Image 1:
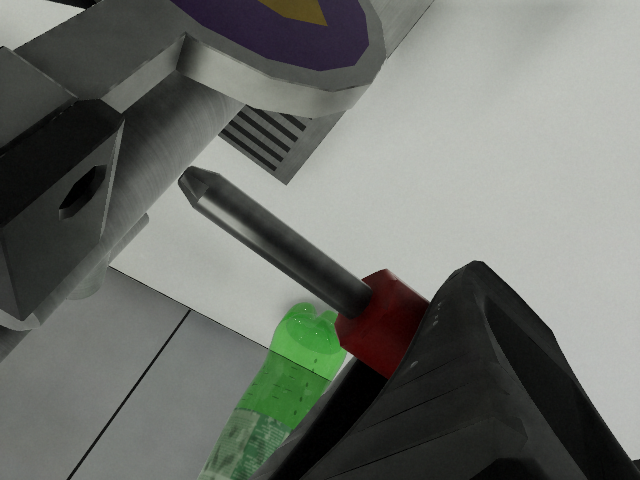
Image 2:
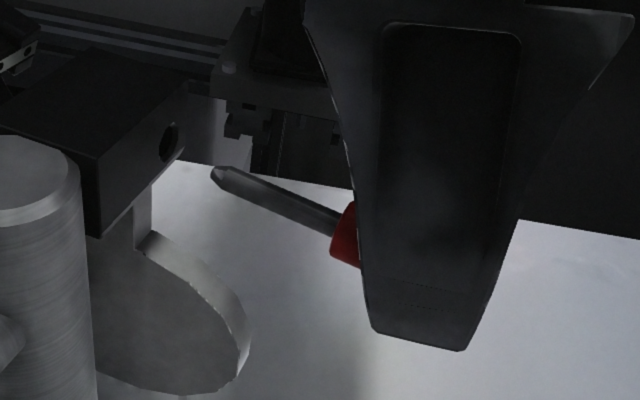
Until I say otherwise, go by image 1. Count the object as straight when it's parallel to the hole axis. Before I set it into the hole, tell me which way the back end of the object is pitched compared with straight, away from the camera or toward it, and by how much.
Away from the camera by 5°
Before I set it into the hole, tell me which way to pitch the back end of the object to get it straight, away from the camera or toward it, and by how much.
Toward the camera by 5°
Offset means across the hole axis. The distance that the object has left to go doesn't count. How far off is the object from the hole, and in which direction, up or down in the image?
10.0 mm up
